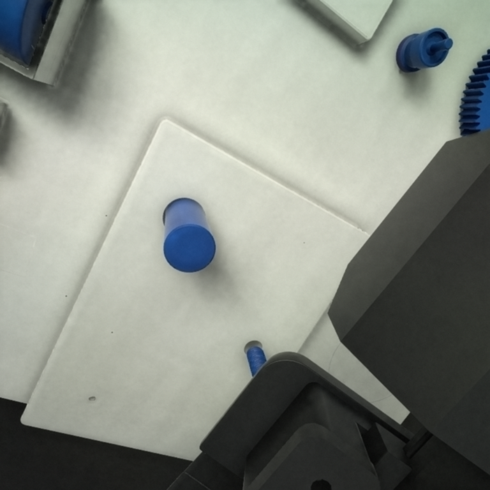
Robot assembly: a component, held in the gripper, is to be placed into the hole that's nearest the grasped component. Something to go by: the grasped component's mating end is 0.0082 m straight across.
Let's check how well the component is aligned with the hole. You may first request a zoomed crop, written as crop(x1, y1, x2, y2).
crop(200, 310, 300, 410)
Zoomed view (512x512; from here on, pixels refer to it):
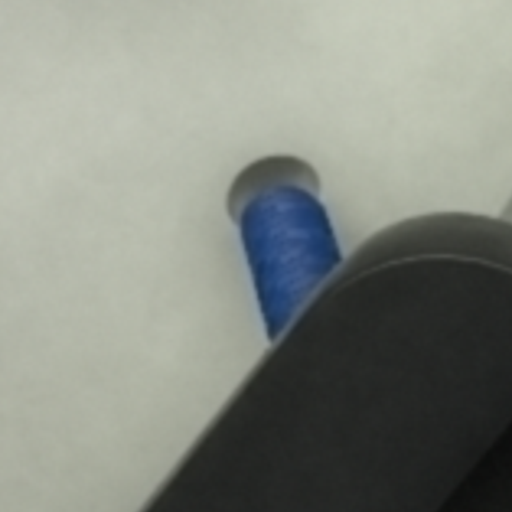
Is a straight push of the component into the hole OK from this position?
Yes. It's lined up and straight, so guide it straight in.
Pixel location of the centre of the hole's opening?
(274, 197)
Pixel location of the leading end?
(282, 221)
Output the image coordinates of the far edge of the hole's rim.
(287, 233)
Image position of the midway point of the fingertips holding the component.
(377, 391)
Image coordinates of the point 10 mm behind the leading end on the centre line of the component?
(305, 291)
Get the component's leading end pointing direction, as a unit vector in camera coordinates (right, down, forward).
[-0.18, -0.32, 0.93]
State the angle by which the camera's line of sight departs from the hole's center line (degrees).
39°
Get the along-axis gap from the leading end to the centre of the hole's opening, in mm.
3.0 mm
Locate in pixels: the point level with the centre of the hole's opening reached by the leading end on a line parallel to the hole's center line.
(275, 201)
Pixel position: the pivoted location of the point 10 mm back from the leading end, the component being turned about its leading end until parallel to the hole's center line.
(308, 293)
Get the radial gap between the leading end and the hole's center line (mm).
0.5 mm
